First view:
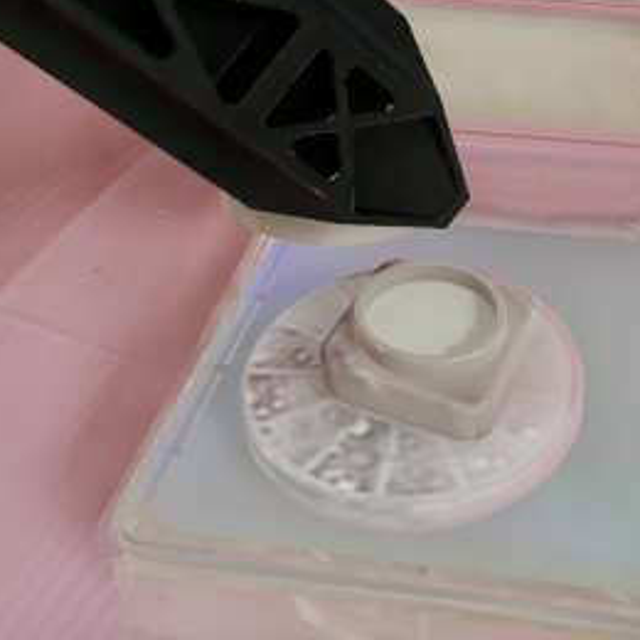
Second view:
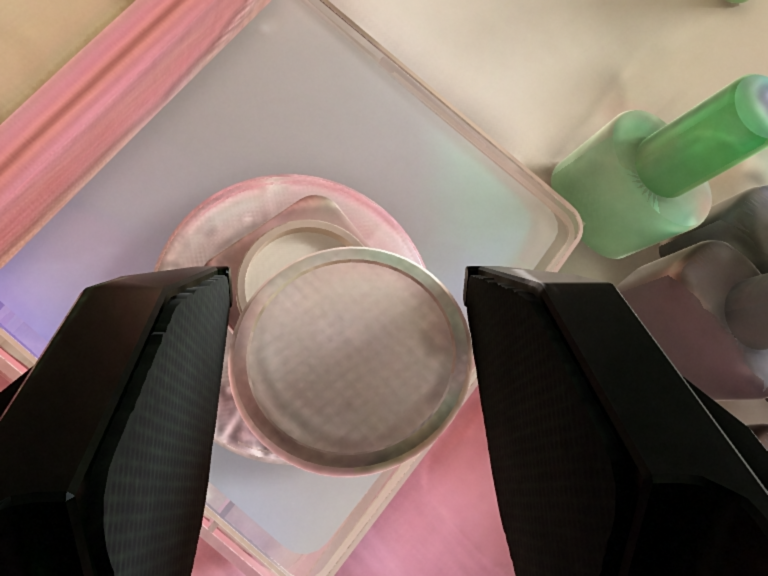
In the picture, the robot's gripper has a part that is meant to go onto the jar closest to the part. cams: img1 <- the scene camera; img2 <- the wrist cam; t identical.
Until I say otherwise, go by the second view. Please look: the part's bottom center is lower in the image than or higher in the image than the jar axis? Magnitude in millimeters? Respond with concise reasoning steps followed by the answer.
Bottom at (351, 364), jar at (309, 284)
Gap along the axis ≈ 30.5 mm
Pushed straight on, it lands at (320, 380)
Its miss has a component of 96.1 px down in the image
Scale that way ≈ 5.51 px/mm
Offset = 96.1 / 5.51 = 17.4 mm
Answer: 17.4 mm lower
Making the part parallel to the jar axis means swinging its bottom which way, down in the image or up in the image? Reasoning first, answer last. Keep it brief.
Bottom at (351, 364)
10 mm back along its center line: (353, 345)
If it were straight, that would be at (366, 357)
The difference has a component of 11.8 px up in the image
At about 8.19 px/mm, that's 11.8 / 8.19 = 1.4 mm
Its back end leans asin(1.4 / 10) = 8° that way, so its bottom points down in the image
Answer: Up
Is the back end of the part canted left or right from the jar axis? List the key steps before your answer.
Bottom at (351, 364)
10 mm back along its center line: (353, 345)
If it were straight, that would be at (366, 357)
The difference has a component of 12.2 px left
At about 8.07 px/mm, that's 12.2 / 8.07 = 1.5 mm
Its back end leans asin(1.5 / 10) = 9° that way, so its bottom points right
Answer: Left
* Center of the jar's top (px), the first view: (430, 307)
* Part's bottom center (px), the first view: (328, 197)
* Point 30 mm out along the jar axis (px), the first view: (428, 158)
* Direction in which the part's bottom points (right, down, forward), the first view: [-0.07, 0.92, 0.38]
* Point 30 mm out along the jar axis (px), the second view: (335, 240)
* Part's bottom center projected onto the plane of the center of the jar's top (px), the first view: (339, 352)
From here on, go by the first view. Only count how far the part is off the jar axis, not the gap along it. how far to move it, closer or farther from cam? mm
farther, 9.3 mm
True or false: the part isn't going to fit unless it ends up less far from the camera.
False
